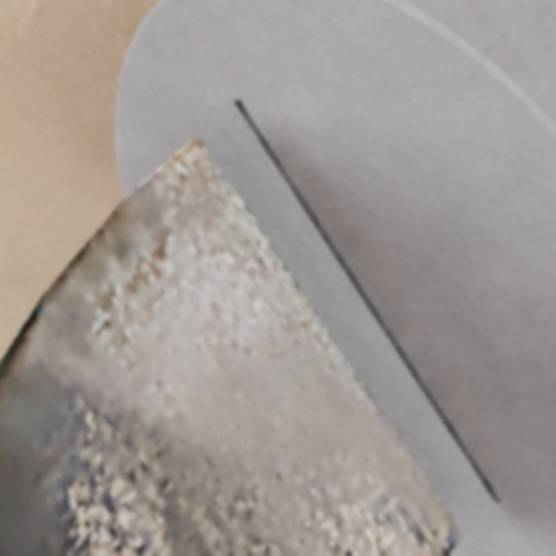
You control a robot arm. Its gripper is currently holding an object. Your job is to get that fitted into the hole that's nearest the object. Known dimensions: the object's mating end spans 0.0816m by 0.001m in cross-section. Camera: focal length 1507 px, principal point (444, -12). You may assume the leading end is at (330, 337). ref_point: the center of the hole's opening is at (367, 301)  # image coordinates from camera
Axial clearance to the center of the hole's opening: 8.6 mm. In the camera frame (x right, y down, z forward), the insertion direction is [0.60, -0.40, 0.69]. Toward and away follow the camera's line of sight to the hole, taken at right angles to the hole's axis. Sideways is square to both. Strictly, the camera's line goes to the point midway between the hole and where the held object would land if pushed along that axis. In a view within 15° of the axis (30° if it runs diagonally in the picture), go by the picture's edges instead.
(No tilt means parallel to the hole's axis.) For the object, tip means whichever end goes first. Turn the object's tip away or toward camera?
toward
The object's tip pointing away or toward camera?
away
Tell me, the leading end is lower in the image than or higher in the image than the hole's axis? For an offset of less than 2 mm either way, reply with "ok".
ok
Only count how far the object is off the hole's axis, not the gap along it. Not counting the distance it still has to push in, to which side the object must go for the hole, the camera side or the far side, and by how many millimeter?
To the camera side, 2.5 mm.
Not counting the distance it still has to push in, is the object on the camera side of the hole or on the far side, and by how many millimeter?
On the far side, 2.5 mm.
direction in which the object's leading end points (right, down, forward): [0.42, -0.30, 0.85]
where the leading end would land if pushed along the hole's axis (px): (363, 309)
